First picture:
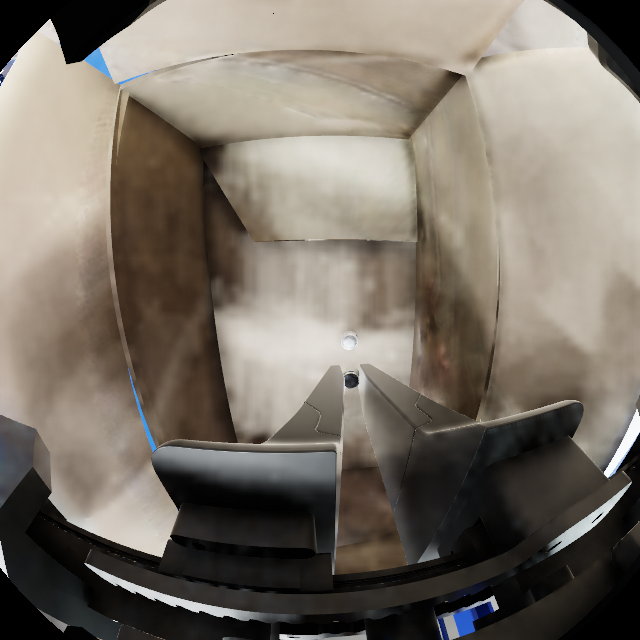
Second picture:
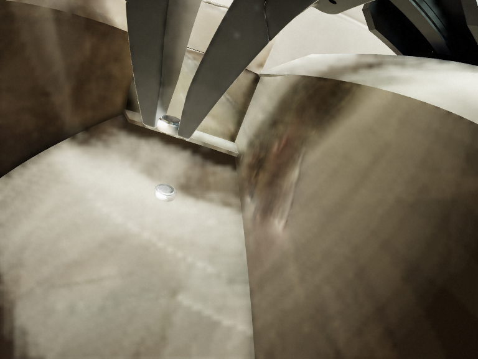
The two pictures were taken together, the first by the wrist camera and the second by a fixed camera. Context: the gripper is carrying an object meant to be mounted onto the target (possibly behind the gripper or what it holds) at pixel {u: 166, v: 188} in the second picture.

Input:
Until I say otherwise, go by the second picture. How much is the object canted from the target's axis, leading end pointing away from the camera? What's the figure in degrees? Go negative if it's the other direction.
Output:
4
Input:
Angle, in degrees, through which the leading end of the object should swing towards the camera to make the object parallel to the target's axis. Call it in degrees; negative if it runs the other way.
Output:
4
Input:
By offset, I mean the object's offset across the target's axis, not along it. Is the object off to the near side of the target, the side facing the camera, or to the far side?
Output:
near
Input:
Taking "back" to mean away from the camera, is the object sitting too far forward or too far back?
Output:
too far forward
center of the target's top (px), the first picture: [349, 341]
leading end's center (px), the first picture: [349, 375]
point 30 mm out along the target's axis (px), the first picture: [358, 368]
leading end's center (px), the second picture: [169, 129]
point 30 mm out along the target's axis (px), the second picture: [185, 112]
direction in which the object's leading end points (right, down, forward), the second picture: [-0.38, 0.80, 0.46]
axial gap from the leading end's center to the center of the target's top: 0.0246 m
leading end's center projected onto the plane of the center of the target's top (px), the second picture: [155, 193]
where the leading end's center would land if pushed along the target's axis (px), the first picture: [343, 353]
